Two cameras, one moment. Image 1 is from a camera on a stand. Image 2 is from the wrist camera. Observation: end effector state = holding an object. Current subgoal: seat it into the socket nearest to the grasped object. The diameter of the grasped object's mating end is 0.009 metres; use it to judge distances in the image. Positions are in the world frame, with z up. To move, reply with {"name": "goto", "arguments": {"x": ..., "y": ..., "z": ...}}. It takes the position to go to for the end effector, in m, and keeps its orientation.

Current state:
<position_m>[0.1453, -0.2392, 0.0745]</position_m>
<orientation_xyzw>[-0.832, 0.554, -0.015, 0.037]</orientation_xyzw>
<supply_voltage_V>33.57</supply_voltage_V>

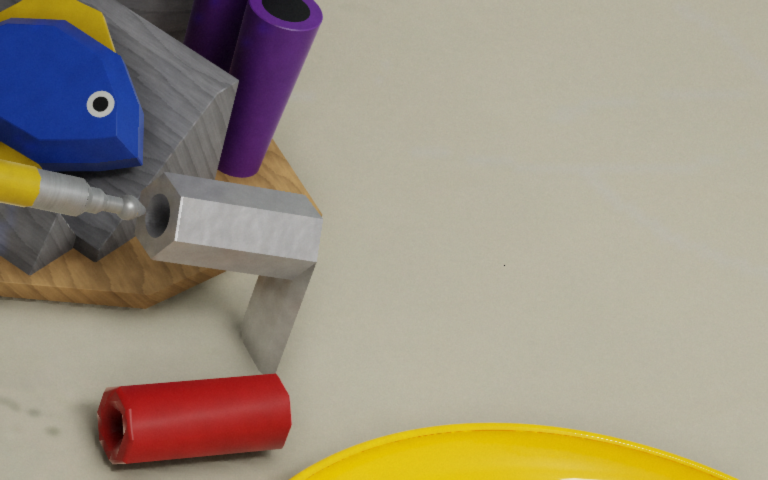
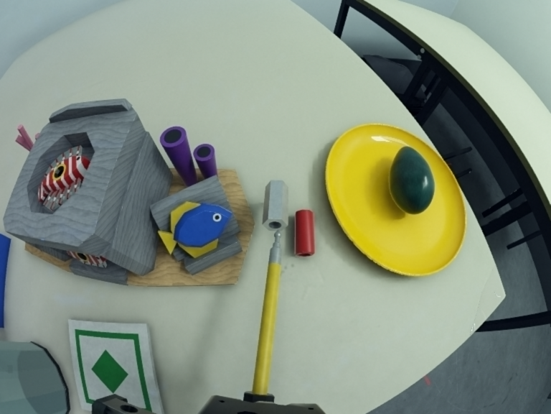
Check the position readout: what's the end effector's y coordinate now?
-0.2392 m
